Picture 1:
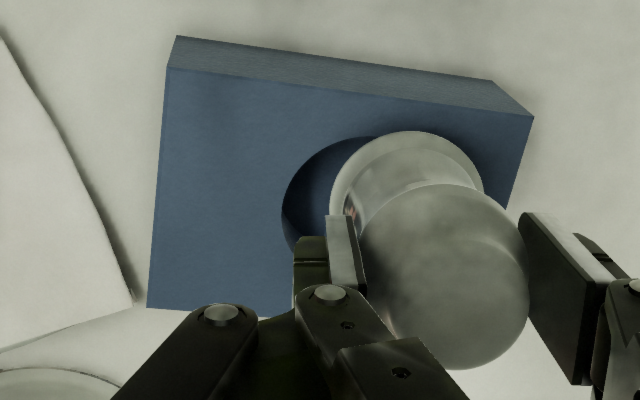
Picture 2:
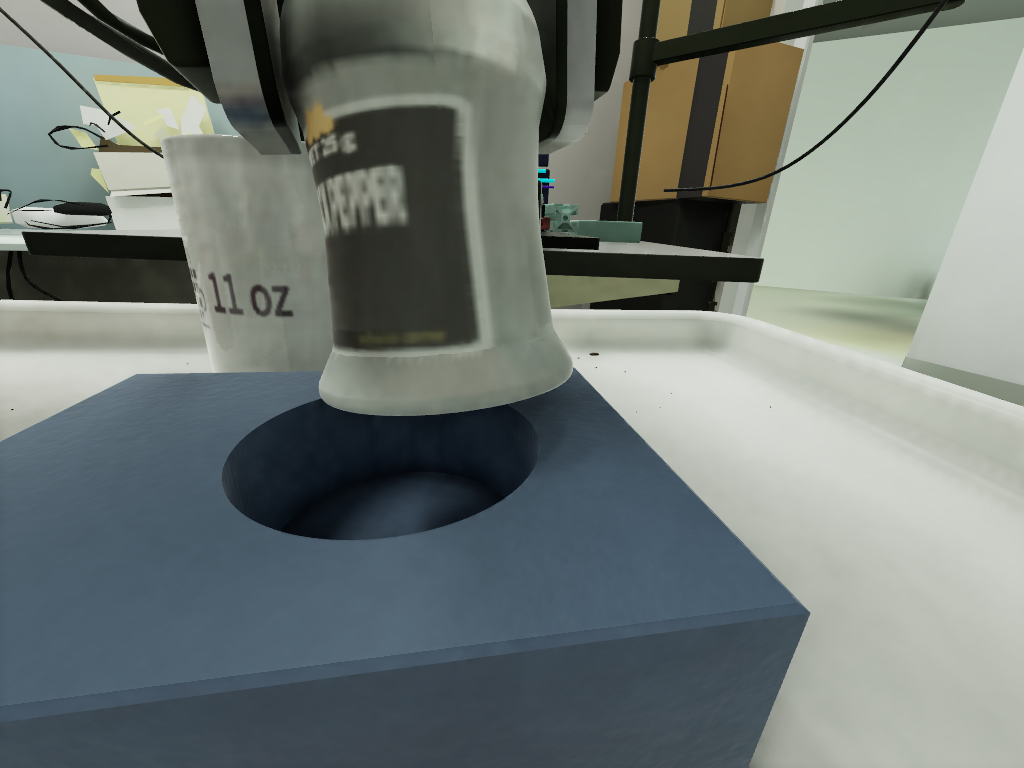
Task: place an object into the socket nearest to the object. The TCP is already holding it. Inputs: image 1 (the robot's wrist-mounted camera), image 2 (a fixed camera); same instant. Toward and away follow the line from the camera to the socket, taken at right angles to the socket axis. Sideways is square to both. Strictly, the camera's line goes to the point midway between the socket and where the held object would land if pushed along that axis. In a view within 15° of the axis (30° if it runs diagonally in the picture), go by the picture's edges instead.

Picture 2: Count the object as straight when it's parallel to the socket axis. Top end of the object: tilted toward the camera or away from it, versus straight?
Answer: Away

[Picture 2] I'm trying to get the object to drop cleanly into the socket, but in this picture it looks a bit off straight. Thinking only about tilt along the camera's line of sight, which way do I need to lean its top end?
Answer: Toward the camera

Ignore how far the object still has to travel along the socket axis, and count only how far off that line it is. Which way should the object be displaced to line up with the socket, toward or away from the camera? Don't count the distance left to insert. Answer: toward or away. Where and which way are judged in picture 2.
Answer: toward

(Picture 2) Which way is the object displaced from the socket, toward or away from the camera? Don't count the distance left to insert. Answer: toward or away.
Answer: away

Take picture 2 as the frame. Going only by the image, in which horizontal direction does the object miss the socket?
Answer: Rightward

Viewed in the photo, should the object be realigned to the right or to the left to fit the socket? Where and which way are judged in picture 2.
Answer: Left

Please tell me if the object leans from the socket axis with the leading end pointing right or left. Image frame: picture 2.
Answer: Right

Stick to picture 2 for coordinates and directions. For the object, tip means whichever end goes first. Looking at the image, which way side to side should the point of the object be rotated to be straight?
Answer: Left
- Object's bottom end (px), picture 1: (406, 206)
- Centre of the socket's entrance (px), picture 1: (363, 213)
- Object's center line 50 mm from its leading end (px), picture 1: (441, 273)
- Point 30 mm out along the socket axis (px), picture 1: (382, 264)
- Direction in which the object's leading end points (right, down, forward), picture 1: [-0.04, -0.29, 0.96]
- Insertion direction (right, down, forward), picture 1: [-0.11, -0.42, 0.90]
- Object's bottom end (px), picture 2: (451, 378)
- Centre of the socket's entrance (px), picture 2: (395, 437)
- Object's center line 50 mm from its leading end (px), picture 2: (418, 68)
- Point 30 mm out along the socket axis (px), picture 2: (383, 255)
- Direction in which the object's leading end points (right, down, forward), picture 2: [0.07, 0.97, 0.24]
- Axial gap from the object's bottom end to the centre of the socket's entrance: 7.9 mm
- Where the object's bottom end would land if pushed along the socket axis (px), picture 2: (452, 416)
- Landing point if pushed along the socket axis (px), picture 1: (400, 194)
